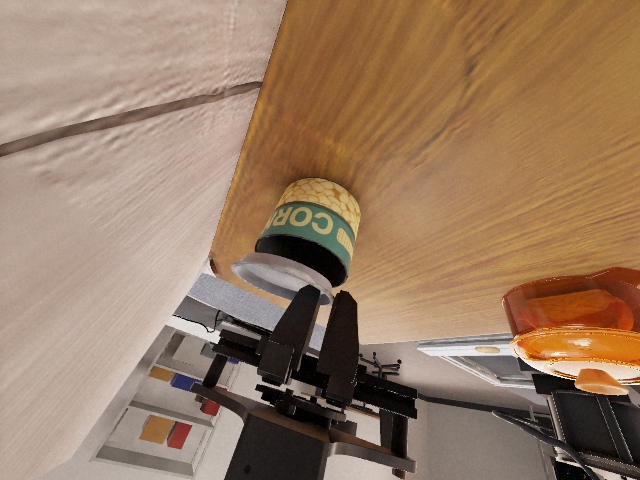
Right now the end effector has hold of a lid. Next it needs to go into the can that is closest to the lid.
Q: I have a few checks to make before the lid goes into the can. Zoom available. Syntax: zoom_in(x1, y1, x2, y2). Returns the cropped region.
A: zoom_in(190, 180, 370, 360)
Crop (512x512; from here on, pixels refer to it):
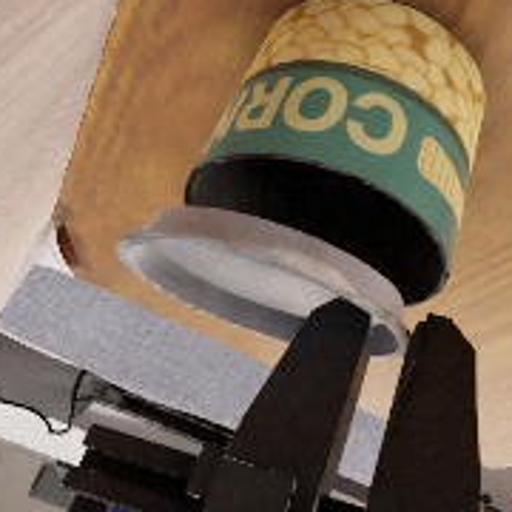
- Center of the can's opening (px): x=313, y=243
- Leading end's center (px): x=277, y=270
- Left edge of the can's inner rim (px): x=188, y=196
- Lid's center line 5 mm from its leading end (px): x=269, y=291
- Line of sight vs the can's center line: 62°
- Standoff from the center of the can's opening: 10.0 mm
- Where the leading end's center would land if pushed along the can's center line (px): x=291, y=234
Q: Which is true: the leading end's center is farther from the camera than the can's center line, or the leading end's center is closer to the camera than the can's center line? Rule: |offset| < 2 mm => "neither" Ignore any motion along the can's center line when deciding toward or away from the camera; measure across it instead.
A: neither
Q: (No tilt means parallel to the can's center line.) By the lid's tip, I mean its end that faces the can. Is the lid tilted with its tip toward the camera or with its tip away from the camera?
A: It's tilted 9° with its tip toward the camera.
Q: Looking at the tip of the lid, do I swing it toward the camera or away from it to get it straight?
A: Away
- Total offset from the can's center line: 5.6 mm
